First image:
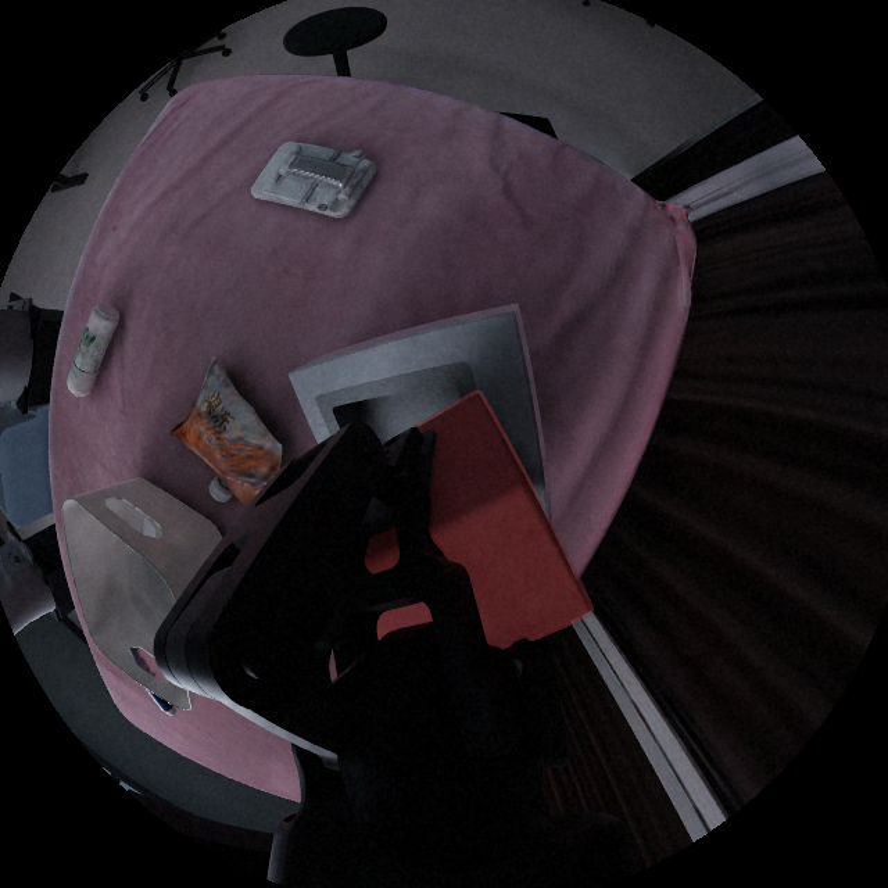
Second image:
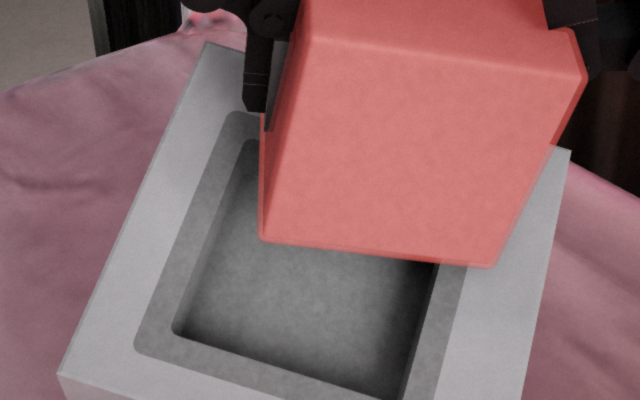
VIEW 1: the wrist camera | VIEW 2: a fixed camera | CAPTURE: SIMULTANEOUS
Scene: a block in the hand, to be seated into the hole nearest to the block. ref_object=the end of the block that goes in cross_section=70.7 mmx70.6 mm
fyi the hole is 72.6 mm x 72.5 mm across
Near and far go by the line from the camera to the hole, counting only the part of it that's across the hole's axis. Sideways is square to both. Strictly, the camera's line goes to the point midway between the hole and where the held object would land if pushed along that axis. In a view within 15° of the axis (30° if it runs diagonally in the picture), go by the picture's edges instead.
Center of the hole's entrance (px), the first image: (408, 457)
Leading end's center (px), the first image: (448, 485)
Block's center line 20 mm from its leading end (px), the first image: (451, 512)
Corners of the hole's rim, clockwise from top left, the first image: (330, 407), (455, 381), (488, 506), (376, 510)
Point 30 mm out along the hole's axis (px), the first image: (387, 491)
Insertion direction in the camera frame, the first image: [0.25, -0.49, 0.83]
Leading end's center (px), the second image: (371, 174)
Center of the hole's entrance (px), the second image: (319, 263)
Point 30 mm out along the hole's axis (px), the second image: (329, 219)
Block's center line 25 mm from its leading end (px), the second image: (391, 111)
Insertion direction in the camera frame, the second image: [-0.09, 0.47, 0.88]
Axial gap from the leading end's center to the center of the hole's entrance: 0.018 m
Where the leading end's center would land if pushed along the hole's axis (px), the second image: (363, 202)
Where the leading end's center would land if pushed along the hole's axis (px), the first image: (456, 464)
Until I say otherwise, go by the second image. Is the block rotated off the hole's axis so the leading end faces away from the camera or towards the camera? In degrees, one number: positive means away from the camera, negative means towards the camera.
-18
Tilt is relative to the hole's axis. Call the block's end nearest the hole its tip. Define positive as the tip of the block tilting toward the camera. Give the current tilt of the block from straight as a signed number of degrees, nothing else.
18
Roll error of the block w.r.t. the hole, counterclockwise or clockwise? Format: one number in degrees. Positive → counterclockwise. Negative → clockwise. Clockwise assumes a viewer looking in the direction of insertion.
+15
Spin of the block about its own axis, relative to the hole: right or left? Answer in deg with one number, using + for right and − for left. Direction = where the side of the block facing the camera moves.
+15
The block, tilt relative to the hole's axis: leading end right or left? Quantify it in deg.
2 degrees left
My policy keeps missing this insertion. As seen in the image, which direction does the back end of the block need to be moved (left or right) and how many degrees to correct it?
Left, 2 degrees
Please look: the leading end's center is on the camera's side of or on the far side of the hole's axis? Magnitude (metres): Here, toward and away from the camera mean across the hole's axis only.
0.025 m to the far side
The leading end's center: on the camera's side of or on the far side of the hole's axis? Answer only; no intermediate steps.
Far side
